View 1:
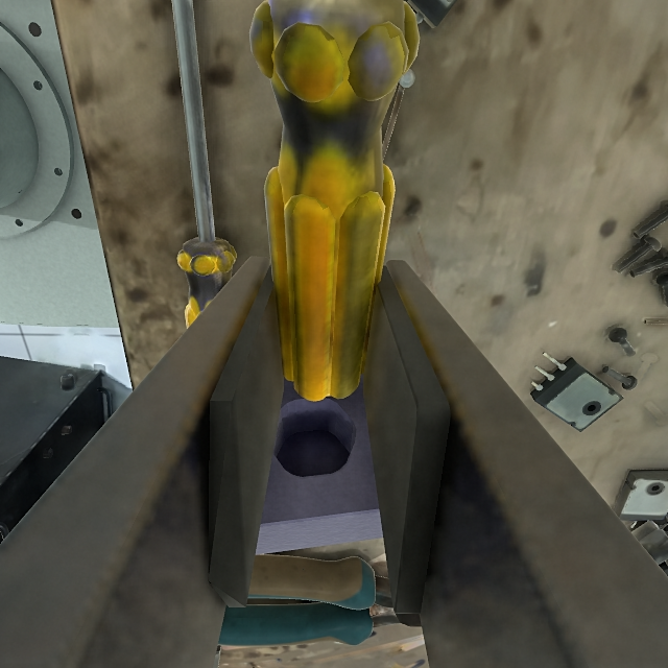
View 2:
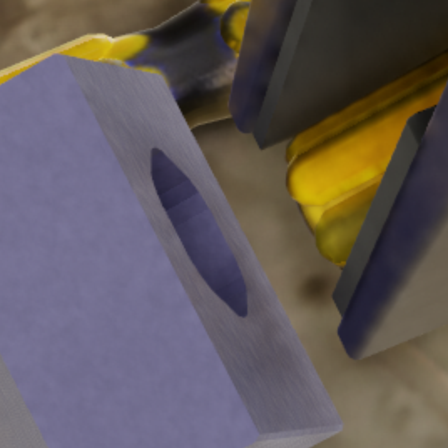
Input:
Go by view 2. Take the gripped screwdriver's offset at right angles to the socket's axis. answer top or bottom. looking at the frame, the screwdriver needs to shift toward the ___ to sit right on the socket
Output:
top

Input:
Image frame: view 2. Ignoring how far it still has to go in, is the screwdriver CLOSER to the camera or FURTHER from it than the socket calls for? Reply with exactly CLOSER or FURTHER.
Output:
FURTHER
